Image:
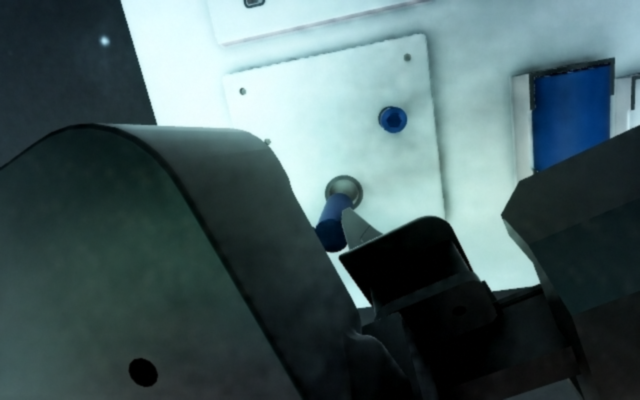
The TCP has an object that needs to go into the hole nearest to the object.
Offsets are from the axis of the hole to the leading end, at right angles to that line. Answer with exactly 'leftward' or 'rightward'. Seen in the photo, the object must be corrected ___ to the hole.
rightward

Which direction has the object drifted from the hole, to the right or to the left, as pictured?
It has drifted to the left.

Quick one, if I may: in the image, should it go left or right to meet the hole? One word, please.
right

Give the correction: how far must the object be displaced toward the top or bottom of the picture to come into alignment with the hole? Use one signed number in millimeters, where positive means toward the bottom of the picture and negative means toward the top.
-6.6 mm

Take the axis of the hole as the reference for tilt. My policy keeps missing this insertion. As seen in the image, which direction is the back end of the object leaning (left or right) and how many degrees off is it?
Left, 3 degrees

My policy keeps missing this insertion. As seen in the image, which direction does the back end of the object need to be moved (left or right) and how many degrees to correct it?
Right, 3 degrees

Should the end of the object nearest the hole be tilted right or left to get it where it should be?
left
